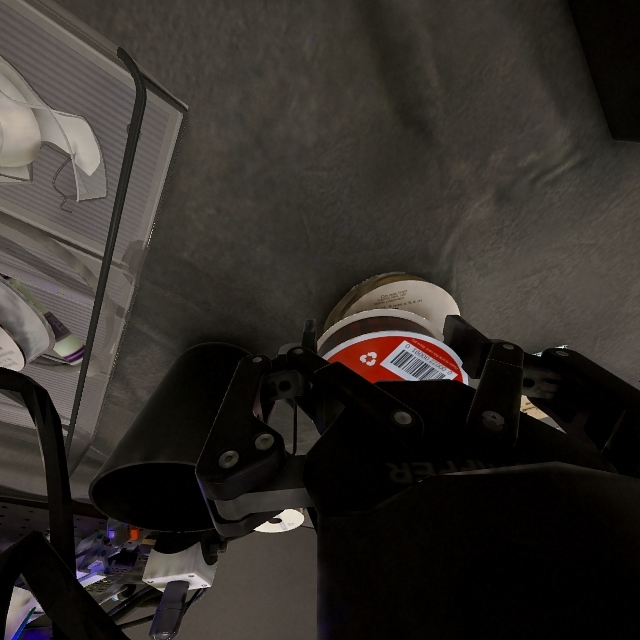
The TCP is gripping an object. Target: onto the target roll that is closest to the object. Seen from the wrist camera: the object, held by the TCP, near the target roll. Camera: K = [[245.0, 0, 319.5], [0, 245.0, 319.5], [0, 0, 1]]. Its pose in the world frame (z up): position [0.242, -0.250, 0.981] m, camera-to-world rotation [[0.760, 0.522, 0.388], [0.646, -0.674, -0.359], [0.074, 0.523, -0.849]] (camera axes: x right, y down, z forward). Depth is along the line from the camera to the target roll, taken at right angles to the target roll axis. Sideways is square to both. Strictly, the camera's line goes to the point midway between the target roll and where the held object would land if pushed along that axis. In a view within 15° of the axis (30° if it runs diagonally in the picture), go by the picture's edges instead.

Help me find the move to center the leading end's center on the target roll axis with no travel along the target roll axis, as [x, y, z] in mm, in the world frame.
[1.5, 9.0, 0.0]
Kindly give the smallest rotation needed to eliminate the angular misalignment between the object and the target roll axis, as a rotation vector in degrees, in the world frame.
[-1, 6, 0]
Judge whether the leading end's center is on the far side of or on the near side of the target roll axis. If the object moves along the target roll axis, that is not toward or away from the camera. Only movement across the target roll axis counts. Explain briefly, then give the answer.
Leading end at (377, 371), target roll at (378, 344)
Gap along the axis ≈ 24.0 mm
Pushed straight on, it lands at (369, 350)
Its miss has a component of 2.4 px to the far side
Scale that way ≈ 0.97 px/mm
Offset = 2.4 / 0.97 = 2.5 mm
Final answer: far side
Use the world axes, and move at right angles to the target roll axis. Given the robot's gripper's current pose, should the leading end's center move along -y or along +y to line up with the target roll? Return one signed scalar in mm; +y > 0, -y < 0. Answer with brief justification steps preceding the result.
Move right ≈ 8.7 mm, along [0.43, 0.90, 0.00]
Move to the far side ≈ -2.5 mm, along [0.90, -0.43, 0.00]
y: 8.7 × 0.9 + -2.5 × -0.43 = 8.9 mm
Final answer: 8.9
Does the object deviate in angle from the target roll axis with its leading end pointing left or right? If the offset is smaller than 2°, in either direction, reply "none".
right
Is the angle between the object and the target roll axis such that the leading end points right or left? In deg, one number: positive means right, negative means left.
4
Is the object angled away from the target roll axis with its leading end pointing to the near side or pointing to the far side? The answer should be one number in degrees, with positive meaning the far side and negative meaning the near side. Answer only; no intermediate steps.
5
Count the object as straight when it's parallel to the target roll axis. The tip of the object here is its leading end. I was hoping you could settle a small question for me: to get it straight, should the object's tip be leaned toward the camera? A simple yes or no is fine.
Yes
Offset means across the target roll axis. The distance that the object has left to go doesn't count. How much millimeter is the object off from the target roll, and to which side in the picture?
8.7 mm to the left
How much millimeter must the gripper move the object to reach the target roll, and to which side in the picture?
8.7 mm to the right
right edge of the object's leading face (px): (449, 348)
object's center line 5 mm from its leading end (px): (378, 376)
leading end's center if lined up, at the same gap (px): (388, 365)
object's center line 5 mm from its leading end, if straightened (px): (379, 376)
